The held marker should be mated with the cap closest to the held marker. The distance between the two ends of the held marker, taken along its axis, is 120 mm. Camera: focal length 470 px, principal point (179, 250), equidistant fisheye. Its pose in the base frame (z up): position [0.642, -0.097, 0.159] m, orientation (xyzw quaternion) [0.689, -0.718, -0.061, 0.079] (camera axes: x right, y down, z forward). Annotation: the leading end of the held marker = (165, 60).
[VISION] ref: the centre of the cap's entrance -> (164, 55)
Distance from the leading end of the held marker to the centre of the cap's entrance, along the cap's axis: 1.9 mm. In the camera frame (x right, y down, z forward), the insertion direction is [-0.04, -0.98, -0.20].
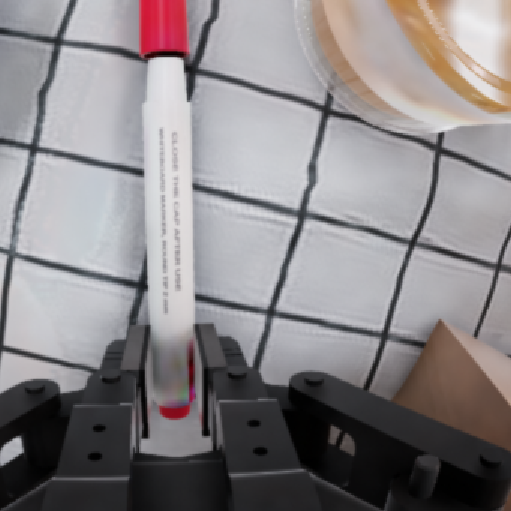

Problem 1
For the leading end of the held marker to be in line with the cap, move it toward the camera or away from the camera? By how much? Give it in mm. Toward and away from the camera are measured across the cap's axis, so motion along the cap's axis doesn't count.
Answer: Hard to tell from this view: somewhere between 4 mm toward and 6 mm away. I'd look again from closer, or from another side.

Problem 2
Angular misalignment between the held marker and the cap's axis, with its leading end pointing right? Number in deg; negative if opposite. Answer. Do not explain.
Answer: 1

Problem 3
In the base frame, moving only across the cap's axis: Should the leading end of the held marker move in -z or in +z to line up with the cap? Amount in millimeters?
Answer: Unclear from this view: somewhere between 3 mm -z and 7 mm +z. I'd look again from closer, or from another side.

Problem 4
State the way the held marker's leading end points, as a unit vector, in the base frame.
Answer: [1.00, -0.02, -0.02]

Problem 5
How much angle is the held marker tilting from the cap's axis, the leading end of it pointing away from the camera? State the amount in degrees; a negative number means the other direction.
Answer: 1

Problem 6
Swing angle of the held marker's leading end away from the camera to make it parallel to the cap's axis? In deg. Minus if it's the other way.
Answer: -1

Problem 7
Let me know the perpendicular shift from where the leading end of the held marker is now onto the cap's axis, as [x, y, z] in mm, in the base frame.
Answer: [0.0, 0.3, -1.6]

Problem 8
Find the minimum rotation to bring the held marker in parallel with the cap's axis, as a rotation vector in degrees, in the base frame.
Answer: [0, -1, 1]

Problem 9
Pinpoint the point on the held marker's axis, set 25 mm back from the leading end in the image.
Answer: (167, 137)

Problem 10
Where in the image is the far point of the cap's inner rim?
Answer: (164, 59)

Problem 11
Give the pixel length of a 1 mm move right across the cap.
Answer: 3.1

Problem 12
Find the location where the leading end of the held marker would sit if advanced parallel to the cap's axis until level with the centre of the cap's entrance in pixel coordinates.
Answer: (165, 54)
